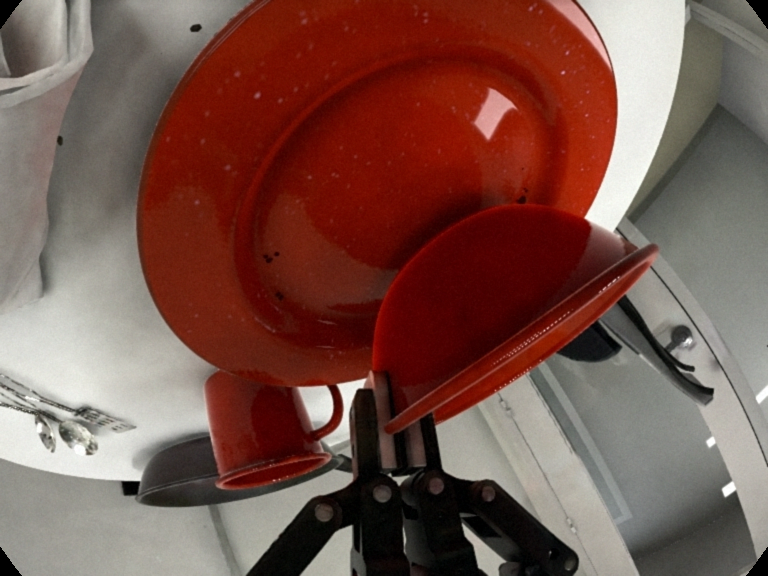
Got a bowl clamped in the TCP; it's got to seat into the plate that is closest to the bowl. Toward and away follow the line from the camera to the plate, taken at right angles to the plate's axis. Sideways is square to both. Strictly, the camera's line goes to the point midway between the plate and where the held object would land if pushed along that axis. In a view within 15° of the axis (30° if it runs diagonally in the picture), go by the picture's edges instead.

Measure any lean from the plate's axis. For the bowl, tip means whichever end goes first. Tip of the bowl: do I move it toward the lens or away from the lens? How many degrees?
Away from the lens, 3.7°

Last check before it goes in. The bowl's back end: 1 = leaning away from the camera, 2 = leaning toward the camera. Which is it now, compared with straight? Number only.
1

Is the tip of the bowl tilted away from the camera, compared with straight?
No

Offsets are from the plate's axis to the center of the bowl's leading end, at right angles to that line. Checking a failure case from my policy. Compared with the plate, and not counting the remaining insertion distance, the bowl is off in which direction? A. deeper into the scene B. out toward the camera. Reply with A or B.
A

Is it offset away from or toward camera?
Away

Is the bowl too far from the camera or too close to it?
Too far from the camera, by 25 mm.
